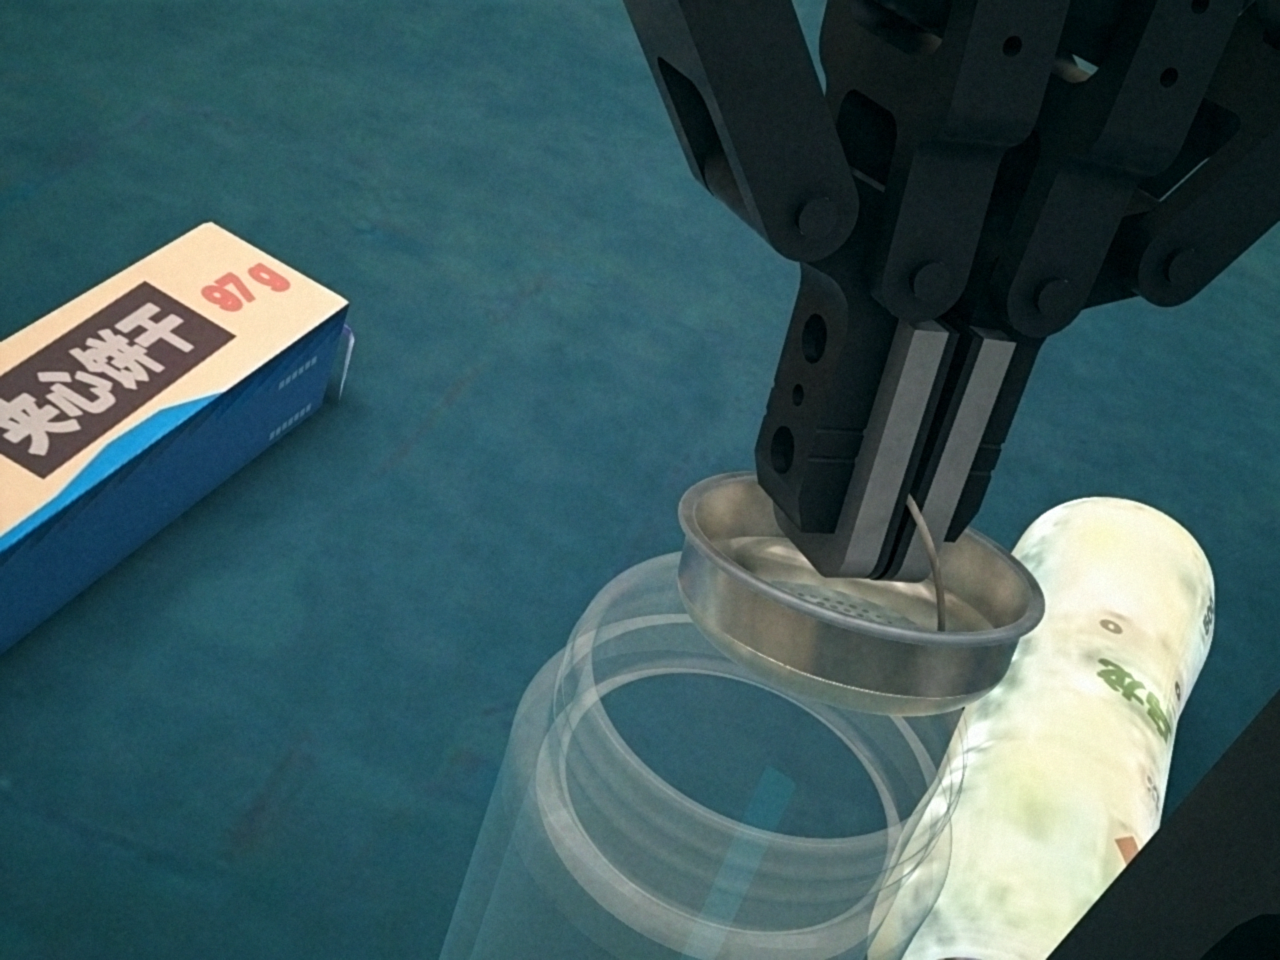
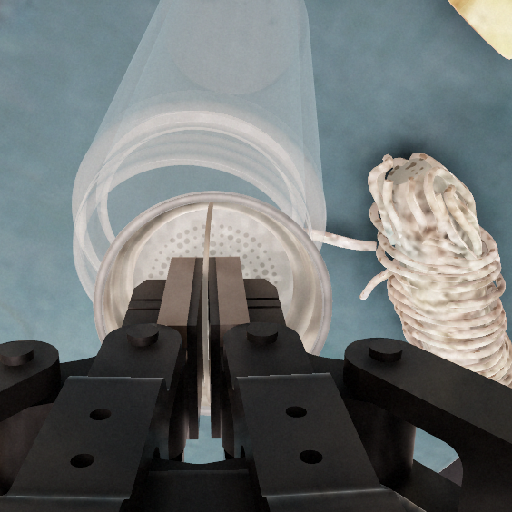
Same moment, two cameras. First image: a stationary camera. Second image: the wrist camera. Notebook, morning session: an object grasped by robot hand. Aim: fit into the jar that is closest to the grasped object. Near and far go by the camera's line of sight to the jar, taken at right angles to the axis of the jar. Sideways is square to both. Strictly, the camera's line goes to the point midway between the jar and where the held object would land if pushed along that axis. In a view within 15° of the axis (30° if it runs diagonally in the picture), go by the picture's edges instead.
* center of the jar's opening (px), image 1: (775,686)
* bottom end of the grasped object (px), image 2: (213,286)
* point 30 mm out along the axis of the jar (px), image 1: (843,530)

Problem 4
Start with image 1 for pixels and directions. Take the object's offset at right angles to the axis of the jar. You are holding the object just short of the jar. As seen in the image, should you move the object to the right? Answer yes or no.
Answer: No

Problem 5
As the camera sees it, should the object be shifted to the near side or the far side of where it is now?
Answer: the near side

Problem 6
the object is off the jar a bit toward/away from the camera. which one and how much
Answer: away, 3 mm
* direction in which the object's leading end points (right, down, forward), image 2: [-0.03, -0.31, 0.95]
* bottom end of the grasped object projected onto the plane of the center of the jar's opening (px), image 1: (814,686)
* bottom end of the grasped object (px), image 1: (833,645)

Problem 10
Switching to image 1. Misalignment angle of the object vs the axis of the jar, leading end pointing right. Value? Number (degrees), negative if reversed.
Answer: +7

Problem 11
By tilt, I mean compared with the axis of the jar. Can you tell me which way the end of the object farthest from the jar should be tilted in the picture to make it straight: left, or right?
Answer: Right
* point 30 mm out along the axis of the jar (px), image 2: (176,345)
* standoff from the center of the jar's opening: 8 mm

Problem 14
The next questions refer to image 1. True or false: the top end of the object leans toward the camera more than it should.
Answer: False

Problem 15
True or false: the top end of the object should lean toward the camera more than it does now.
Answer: True
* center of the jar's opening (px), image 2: (190,264)
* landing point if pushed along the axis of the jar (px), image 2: (215,266)

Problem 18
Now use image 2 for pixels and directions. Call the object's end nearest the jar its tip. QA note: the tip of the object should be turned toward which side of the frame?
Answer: Right
